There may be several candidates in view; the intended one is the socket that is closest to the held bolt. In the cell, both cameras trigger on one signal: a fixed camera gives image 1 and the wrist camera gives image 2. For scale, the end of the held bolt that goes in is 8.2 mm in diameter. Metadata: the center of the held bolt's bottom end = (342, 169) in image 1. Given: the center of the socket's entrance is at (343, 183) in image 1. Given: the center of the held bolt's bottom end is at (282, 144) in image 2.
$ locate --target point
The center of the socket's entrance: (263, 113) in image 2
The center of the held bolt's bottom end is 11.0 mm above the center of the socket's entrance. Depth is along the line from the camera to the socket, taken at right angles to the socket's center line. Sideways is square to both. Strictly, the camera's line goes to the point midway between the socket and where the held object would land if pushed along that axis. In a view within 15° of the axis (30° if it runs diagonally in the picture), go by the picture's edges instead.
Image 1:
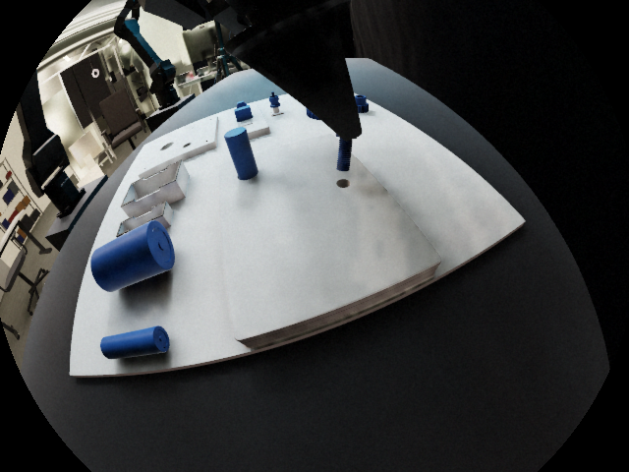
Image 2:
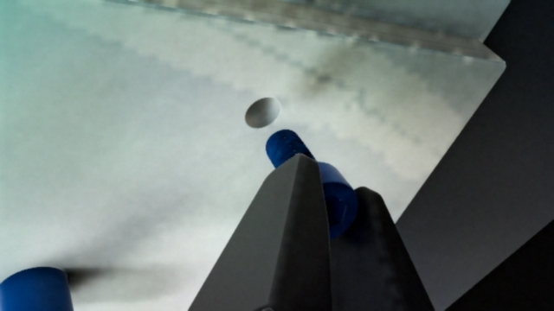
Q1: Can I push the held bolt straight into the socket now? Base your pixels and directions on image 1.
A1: No. Tilt the held bolt's tail end 7° left and 19° toward the camera, pivoting on its leading end. Then slide it straight in.
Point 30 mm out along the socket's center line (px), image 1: (343, 142)
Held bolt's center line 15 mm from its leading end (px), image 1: (345, 145)
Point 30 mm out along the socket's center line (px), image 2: (321, 203)
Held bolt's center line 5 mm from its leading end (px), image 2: (288, 154)
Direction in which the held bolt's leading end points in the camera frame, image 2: [-0.27, -0.44, 0.86]
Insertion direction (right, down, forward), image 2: [-0.41, -0.66, 0.63]
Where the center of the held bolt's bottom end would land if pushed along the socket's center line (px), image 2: (262, 114)
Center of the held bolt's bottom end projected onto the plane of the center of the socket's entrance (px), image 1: (342, 183)
